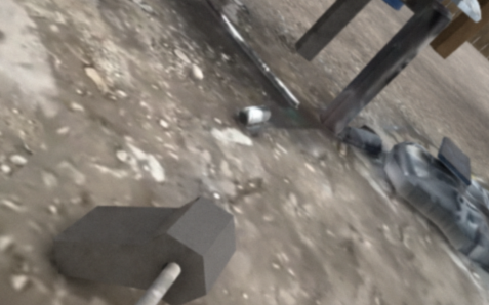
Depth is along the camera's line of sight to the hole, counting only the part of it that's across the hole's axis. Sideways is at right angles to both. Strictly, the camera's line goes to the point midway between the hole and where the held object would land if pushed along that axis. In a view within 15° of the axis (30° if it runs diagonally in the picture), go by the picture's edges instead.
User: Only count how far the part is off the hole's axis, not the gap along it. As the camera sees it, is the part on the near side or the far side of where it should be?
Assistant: the near side

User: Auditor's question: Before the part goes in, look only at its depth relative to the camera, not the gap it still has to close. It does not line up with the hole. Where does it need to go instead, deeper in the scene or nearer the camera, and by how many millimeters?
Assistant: Deeper in the scene, 5 mm
